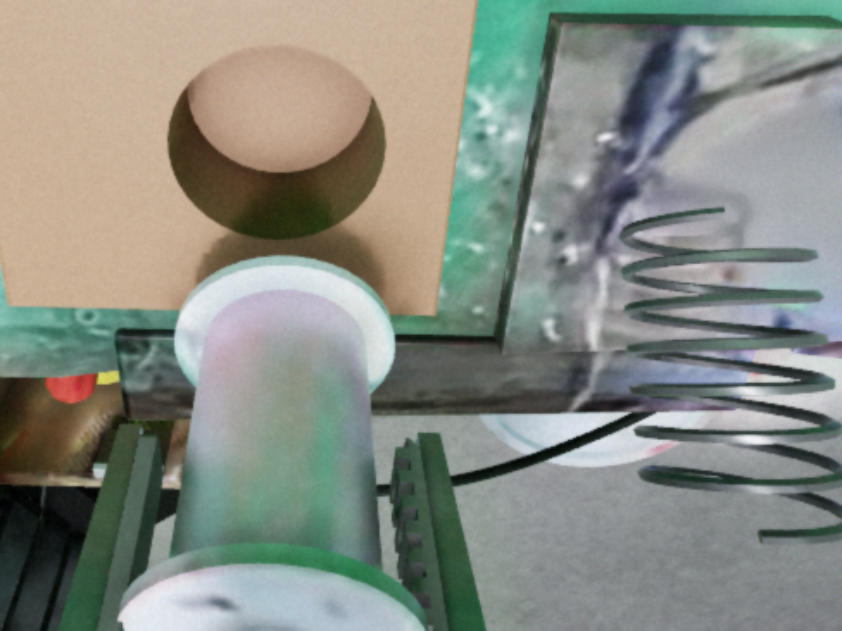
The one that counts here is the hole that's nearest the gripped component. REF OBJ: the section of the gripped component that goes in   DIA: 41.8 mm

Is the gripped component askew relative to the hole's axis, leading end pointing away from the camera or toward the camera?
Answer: Toward
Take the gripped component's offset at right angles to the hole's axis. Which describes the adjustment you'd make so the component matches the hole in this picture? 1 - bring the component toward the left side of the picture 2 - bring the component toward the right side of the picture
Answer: 1
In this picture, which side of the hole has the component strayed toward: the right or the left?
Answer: It has strayed toward the right.
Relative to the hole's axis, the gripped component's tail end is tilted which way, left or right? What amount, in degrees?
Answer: 0 deg
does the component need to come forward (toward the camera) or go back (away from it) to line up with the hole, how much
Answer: forward, 31.4 mm
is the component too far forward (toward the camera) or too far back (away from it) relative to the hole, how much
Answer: too far back, 31.4 mm
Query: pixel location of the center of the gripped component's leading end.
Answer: (284, 339)
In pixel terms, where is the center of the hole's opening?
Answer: (276, 148)
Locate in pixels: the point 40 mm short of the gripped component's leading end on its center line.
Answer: (278, 544)
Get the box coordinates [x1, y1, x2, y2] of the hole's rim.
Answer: [168, 44, 386, 239]
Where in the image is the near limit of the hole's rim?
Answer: (279, 44)
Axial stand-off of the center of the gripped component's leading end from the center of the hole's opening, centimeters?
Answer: 1.94 cm
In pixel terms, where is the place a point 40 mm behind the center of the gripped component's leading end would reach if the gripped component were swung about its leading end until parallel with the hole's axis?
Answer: (280, 529)
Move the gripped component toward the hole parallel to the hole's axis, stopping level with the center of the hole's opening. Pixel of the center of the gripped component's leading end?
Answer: (285, 277)
